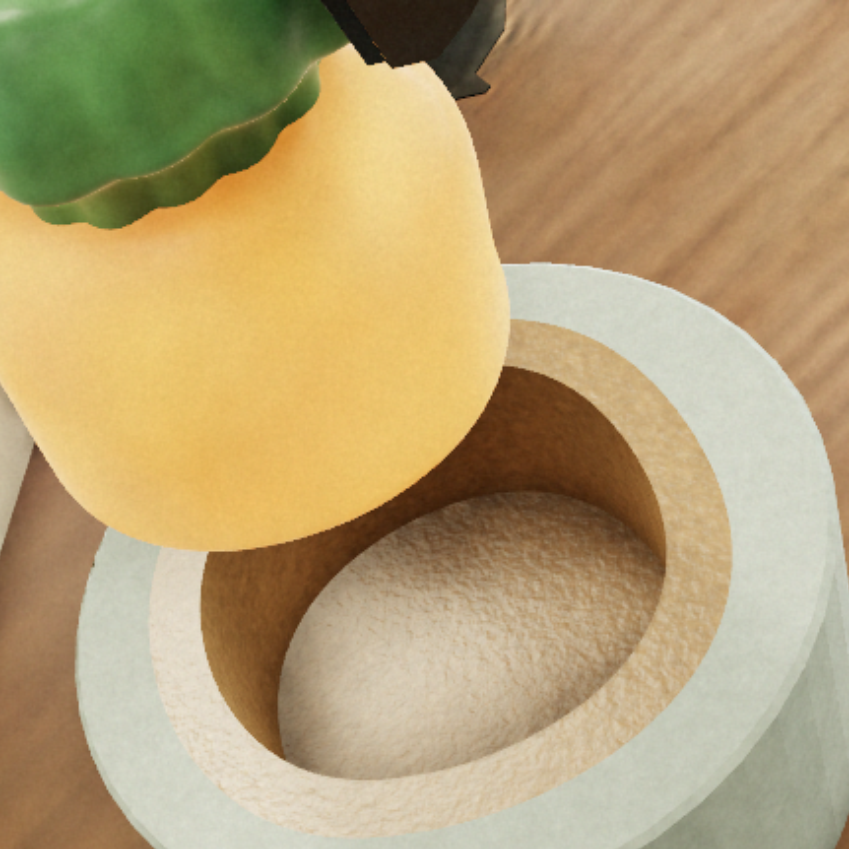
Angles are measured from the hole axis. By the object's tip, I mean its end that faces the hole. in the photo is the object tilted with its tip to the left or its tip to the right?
left
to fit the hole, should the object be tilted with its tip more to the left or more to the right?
right
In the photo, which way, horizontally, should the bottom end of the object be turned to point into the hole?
Right
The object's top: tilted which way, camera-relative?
Toward the camera.
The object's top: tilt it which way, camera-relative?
Away from the camera.
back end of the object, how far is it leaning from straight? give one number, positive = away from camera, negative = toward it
-8°
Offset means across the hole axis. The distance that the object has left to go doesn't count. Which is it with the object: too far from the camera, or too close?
Too far from the camera, 7.5 mm.
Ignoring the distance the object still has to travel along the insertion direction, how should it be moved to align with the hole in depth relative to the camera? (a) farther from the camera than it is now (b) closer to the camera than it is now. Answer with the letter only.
b
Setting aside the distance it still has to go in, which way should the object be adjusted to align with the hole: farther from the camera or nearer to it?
Nearer
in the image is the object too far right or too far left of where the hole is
too far left
